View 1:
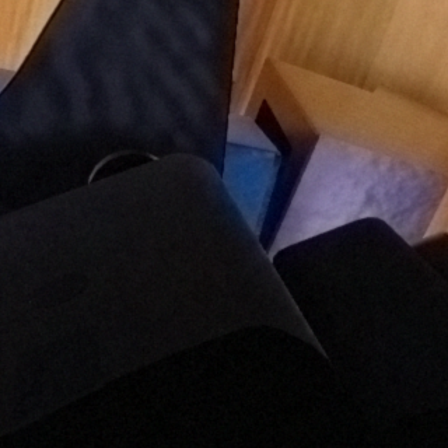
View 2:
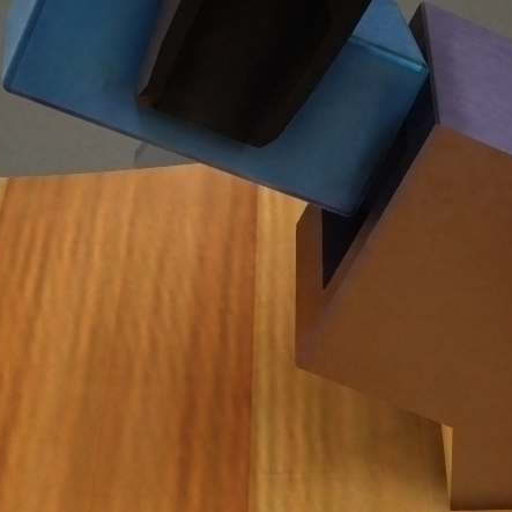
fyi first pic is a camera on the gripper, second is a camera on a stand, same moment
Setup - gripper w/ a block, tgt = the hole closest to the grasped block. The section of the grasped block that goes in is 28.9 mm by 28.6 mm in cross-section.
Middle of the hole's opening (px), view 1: (251, 183)
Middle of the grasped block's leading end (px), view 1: (250, 200)
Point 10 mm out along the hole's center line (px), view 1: (208, 171)
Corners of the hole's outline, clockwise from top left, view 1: (264, 96), (293, 149), (236, 279), (218, 210)
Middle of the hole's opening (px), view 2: (362, 173)
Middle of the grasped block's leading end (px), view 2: (378, 110)
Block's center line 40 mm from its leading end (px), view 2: (157, 24)
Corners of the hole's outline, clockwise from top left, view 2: (400, 57), (409, 145), (322, 292), (321, 197)
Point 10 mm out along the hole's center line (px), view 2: (308, 151)
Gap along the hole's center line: 2.7 mm
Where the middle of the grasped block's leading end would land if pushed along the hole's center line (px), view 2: (393, 116)
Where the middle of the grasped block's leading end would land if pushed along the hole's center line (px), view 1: (262, 204)
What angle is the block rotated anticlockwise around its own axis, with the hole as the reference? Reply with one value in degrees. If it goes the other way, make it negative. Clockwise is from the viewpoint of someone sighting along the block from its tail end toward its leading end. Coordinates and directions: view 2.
7.1
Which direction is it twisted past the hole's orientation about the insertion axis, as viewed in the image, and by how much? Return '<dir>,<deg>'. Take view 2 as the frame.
counterclockwise,7.1
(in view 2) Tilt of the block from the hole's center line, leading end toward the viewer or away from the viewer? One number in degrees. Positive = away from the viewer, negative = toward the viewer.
4.6
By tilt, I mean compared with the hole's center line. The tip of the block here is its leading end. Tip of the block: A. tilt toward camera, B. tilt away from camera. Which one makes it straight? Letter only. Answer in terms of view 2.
A
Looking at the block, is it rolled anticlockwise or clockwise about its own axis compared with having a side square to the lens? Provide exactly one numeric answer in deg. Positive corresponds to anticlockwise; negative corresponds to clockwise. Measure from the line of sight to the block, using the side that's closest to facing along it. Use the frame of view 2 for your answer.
-18.3
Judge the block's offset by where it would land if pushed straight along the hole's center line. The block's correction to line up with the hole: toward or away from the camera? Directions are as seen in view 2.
Away
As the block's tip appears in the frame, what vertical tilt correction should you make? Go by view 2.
Tip tilted down
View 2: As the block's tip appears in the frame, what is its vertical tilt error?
Tip tilted up
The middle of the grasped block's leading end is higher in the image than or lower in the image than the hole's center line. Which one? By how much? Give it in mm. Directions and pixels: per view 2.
Higher, 10.7 mm
